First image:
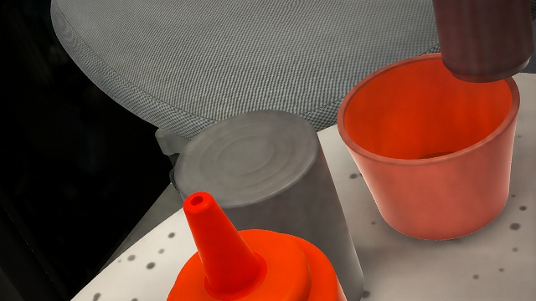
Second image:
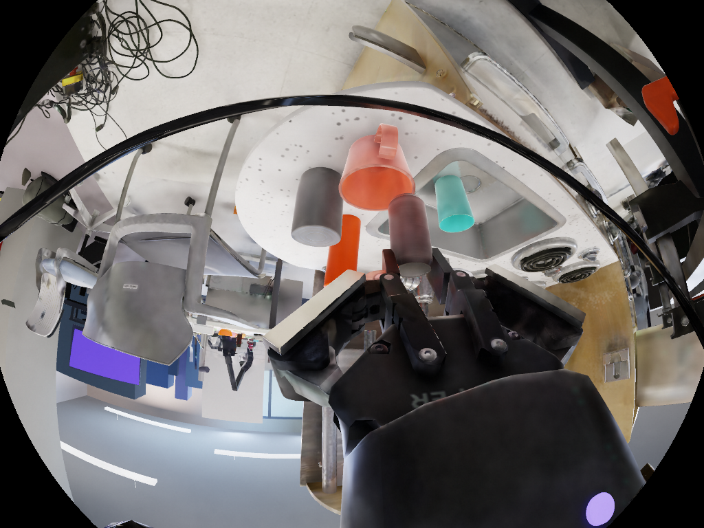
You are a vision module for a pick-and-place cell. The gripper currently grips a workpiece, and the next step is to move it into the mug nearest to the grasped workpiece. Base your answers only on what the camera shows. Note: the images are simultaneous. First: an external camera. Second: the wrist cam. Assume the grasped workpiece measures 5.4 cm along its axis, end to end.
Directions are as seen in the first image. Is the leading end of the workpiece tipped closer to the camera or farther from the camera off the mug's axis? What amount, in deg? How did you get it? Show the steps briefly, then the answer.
Leading end at (488, 63)
20 mm back along its center line: (481, 4)
If it were straight, that would be at (481, 7)
The difference has a component of 3.3 px farther from the camera
At about 1.72 px/mm, that's 3.3 / 1.72 = 1.9 mm
Its back end leans asin(1.9 / 20) = 5° that way, so its leading end points closer to the camera
So: closer, 5 deg
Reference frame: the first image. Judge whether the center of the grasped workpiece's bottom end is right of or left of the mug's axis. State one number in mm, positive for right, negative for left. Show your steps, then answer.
Leading end at (488, 63), mug at (425, 104)
Gap along the axis ≈ 11.1 mm
Pushed straight in, it lands at (492, 92)
Its miss has a component of 68.2 px right
Scale that way ≈ 3.23 px/mm
Offset = 68.2 / 3.23 = 21.1 mm
So: +21.1
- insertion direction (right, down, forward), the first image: [0.27, 0.76, 0.59]
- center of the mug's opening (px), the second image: (377, 190)
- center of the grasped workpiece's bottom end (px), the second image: (406, 203)
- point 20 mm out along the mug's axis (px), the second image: (377, 213)
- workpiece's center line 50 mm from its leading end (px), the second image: (412, 264)
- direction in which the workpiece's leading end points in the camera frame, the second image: [0.03, -0.90, 0.44]
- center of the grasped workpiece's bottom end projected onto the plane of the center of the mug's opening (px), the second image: (404, 191)
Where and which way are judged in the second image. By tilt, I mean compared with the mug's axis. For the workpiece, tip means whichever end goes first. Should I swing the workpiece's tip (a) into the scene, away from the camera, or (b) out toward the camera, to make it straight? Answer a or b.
b
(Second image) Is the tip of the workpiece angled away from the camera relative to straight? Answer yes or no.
yes
